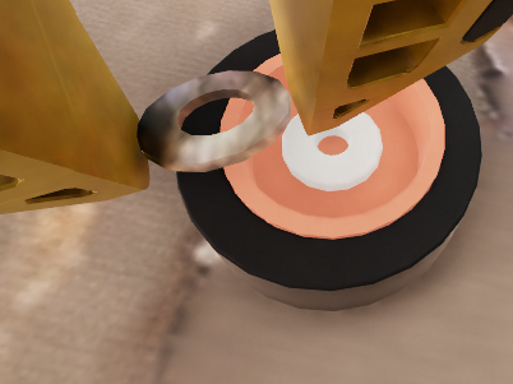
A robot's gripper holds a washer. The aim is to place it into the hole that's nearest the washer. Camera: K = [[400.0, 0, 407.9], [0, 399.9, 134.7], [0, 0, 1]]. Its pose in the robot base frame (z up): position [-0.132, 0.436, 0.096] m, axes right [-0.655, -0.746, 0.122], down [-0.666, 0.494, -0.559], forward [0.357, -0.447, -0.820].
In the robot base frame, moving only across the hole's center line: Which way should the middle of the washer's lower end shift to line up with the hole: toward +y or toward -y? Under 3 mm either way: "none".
-y

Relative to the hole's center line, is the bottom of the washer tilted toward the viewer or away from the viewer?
toward

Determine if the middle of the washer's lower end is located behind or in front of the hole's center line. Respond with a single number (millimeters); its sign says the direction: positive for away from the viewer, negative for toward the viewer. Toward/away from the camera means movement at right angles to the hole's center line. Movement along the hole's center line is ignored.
-2

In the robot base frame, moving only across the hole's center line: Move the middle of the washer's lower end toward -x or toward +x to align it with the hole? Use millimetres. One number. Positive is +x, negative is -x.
-6

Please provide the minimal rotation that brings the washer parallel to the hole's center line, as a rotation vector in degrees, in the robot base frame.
[-3, -14, 0]

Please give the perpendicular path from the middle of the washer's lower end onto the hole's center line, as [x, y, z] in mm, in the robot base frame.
[-6.1, -21.2, 0.0]

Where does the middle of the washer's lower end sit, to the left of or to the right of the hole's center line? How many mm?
left, 22 mm

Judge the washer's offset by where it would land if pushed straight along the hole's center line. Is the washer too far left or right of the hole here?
left
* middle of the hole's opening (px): [336, 123]
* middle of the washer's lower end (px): [220, 119]
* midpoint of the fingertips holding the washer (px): [223, 129]
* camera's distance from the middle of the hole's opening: 9.2 cm
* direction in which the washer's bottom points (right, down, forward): [0.00, 0.73, 0.68]
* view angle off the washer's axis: 54°
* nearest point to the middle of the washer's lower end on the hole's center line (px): [334, 89]
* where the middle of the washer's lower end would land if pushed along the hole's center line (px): [234, 152]
